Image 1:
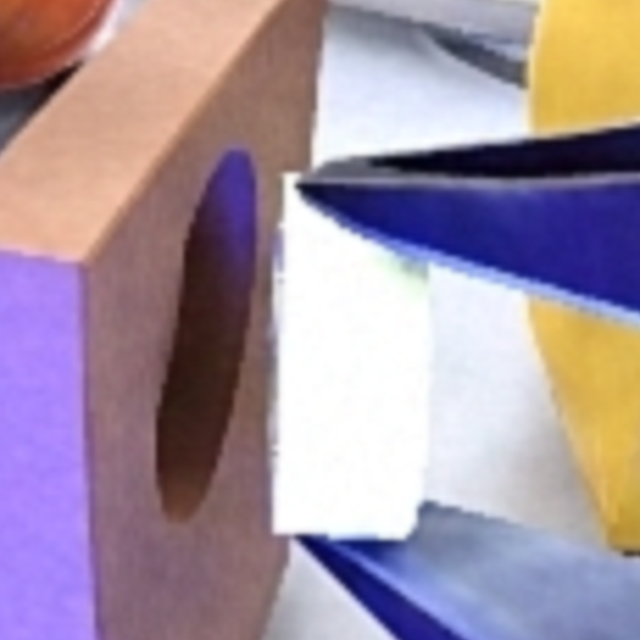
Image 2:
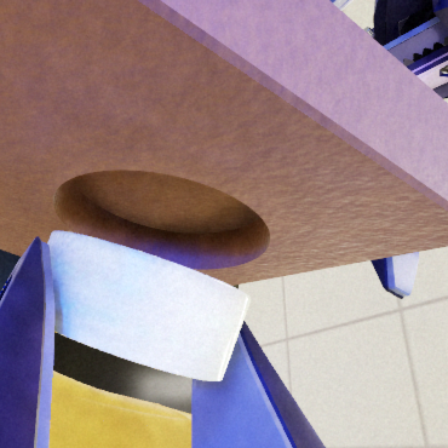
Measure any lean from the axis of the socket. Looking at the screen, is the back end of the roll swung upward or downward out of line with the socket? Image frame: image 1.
upward
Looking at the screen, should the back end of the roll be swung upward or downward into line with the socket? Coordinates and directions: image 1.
downward
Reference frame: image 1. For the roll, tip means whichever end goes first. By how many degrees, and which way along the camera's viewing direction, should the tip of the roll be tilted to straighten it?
12° away from the camera
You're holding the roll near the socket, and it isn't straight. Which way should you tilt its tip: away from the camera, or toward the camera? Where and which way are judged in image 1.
away
